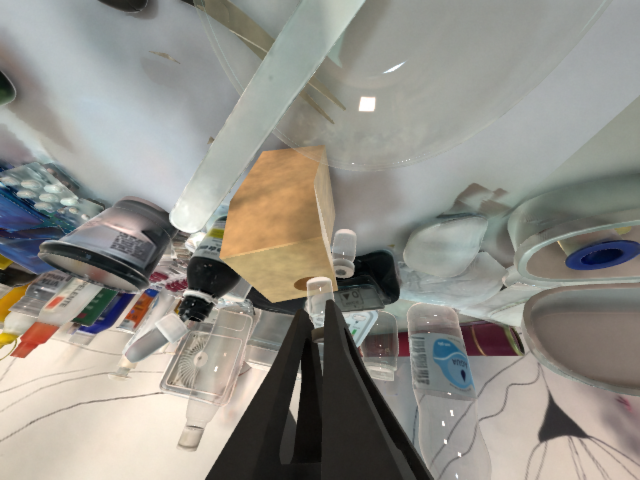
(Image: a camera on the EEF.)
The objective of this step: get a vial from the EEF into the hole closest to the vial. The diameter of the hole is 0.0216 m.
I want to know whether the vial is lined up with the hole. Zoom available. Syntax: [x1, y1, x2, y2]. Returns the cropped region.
[270, 230, 370, 330]
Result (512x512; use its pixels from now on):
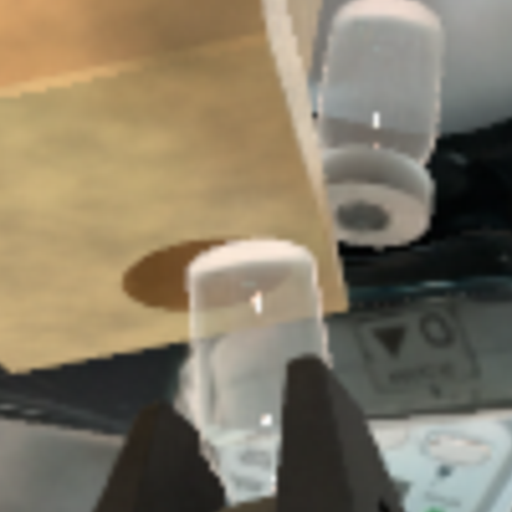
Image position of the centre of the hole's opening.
(207, 276)
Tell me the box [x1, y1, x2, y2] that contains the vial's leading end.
[187, 239, 313, 296]
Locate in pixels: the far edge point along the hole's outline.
(212, 309)
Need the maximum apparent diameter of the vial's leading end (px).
127 px
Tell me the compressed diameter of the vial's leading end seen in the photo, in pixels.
56 px
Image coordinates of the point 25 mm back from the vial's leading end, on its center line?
(274, 474)
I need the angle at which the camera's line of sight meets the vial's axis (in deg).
64 degrees
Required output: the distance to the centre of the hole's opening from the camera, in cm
13.7 cm
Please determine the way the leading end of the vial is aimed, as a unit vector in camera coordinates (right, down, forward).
[-0.11, -0.79, 0.60]
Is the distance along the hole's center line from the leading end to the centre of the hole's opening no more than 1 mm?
Yes
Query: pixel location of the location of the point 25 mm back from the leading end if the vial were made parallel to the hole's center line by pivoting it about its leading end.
(277, 475)
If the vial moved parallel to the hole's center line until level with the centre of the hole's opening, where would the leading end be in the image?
(250, 265)
